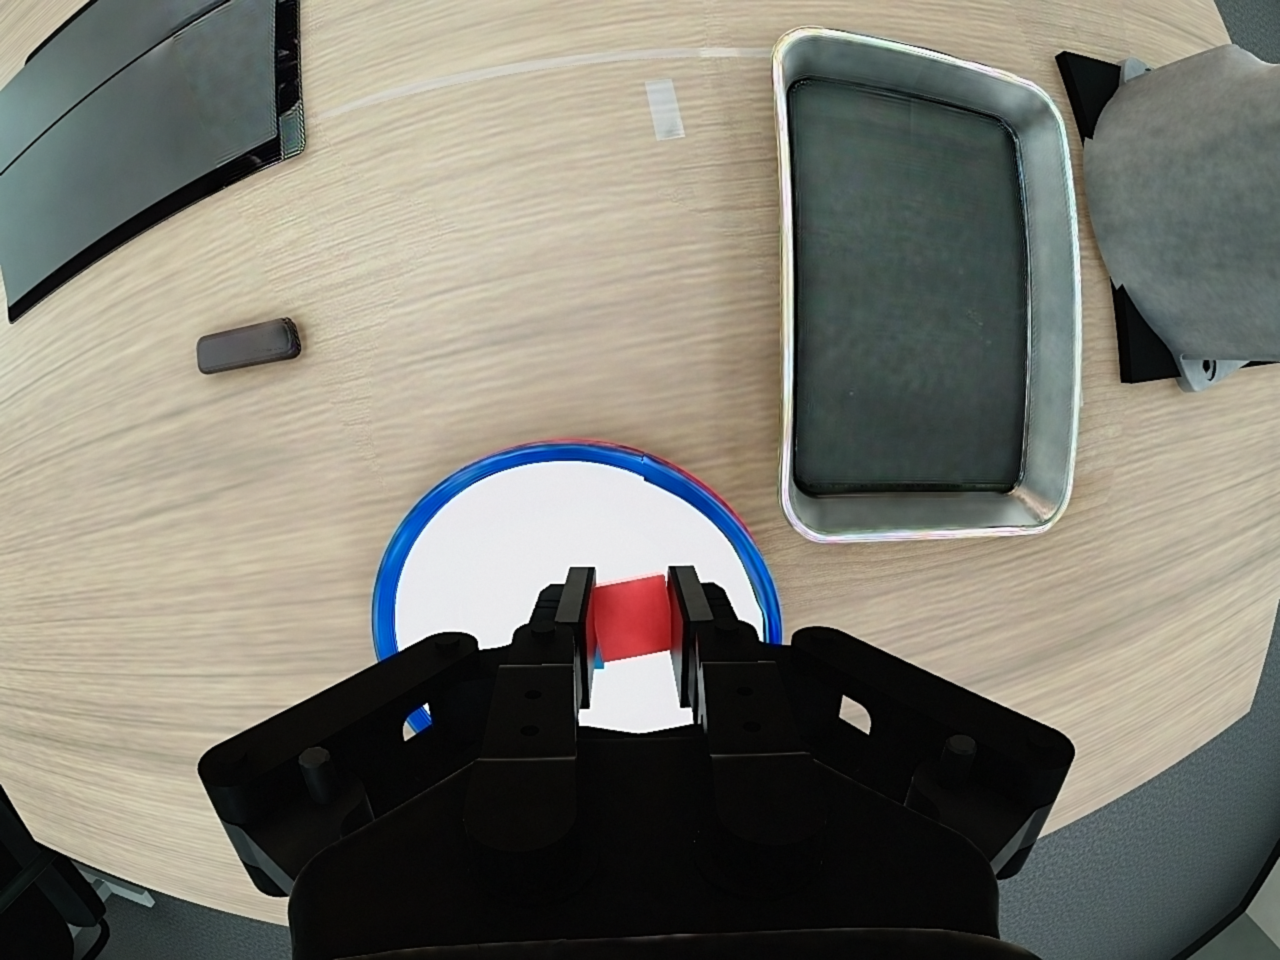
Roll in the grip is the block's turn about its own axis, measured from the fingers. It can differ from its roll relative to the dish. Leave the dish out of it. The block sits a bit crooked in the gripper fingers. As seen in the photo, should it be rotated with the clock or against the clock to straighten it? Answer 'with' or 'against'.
with
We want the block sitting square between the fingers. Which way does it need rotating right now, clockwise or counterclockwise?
It needs rotating clockwise, by 10°.
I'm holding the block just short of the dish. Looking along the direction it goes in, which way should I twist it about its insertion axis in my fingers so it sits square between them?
Clockwise
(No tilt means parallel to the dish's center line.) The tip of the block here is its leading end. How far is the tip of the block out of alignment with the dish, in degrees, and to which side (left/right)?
2 degrees, right
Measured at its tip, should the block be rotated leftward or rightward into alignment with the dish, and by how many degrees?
Leftward, 2°
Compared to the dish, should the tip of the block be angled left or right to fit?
Left.
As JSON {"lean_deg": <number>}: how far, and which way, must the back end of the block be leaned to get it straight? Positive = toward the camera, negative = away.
{"lean_deg": -17}
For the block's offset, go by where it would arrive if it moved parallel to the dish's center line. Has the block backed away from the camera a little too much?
No
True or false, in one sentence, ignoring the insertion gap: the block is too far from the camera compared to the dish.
False, it is not too far from the camera.
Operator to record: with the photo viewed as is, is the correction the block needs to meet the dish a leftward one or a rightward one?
Leftward
